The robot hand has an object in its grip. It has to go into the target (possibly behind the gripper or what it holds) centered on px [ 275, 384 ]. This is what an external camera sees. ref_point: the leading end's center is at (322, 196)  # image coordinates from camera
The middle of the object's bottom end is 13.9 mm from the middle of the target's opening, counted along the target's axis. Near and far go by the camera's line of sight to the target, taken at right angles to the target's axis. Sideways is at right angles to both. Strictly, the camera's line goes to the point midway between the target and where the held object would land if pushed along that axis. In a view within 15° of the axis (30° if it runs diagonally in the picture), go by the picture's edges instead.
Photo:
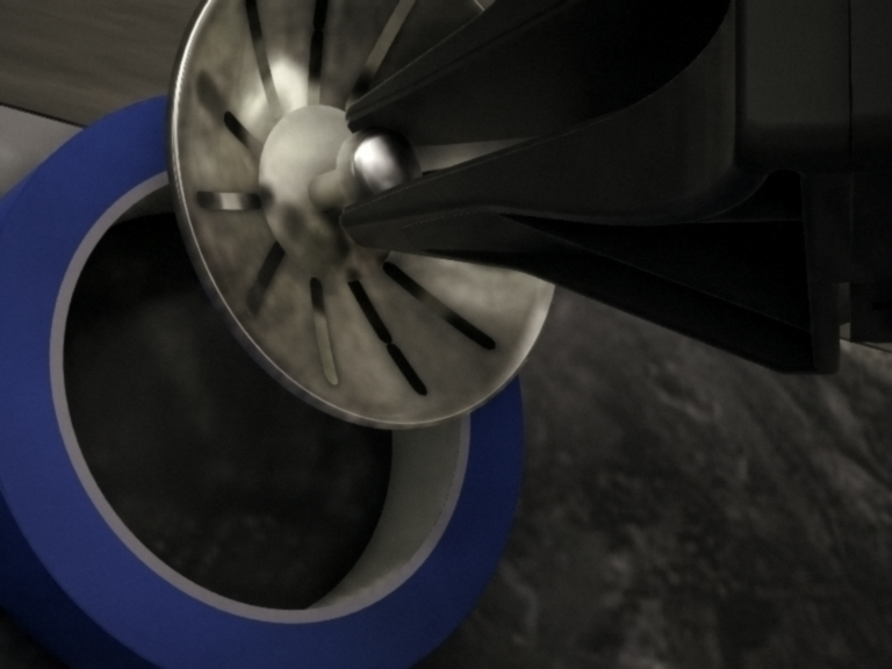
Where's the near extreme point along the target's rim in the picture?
(95, 488)
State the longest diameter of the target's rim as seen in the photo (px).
453 px
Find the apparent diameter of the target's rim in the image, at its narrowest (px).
378 px
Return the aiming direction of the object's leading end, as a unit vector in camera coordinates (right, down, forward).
[-0.67, 0.16, 0.72]
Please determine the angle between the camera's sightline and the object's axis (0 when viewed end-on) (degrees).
41°
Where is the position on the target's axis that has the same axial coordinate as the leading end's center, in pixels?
(317, 364)
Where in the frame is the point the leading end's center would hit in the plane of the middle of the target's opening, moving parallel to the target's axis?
(281, 221)
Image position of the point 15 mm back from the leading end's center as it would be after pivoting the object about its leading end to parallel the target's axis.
(370, 167)
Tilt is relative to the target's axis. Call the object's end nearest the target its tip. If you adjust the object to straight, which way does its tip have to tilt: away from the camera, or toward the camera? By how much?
Away from the camera, 4 degrees
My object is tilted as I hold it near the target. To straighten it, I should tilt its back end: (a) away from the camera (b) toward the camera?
b
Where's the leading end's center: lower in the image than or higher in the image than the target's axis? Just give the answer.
Higher
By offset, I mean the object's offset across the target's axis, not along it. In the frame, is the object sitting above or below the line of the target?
Above
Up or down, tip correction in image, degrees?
Down 8°
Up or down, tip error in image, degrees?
Up 8°
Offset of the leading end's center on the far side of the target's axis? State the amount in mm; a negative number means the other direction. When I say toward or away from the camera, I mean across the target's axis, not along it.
17.5
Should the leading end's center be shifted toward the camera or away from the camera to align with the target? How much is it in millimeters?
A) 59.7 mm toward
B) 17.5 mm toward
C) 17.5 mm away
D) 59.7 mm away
B
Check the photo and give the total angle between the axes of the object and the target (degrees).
9°
